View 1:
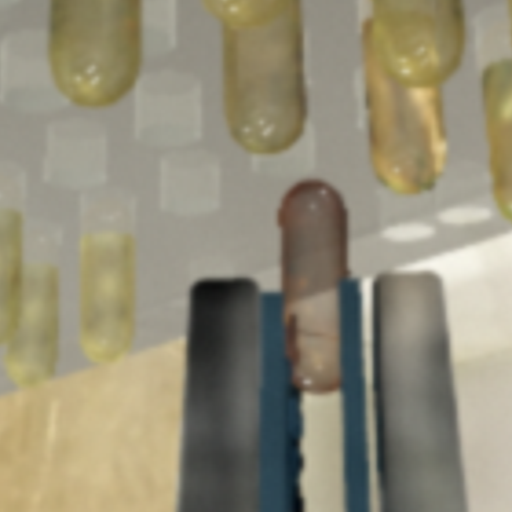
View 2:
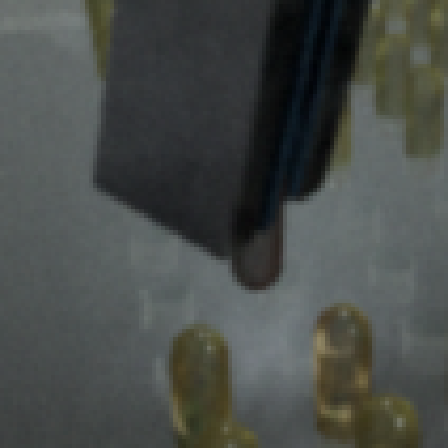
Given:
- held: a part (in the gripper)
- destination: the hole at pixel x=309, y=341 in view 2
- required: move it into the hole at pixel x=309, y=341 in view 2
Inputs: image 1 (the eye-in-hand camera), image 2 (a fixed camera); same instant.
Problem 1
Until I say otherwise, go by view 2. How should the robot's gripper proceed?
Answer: Swing the part's back end 3° left, pivoting on its leading end. Shift the part 6.2 mm right and 0.6 mm toward the camera. Then guide it straight in.
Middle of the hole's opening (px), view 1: (274, 85)
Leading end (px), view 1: (311, 182)
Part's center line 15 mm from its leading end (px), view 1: (318, 342)
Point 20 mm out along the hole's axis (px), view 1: (283, 303)
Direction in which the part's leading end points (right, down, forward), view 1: [-0.03, -0.87, 0.49]
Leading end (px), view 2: (256, 286)
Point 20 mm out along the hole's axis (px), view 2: (306, 193)
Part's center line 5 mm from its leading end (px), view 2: (257, 250)
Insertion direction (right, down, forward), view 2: [0.03, 0.93, 0.36]
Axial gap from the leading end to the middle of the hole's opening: 7.5 mm
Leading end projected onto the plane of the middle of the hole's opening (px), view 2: (258, 339)
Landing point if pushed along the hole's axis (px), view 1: (307, 106)
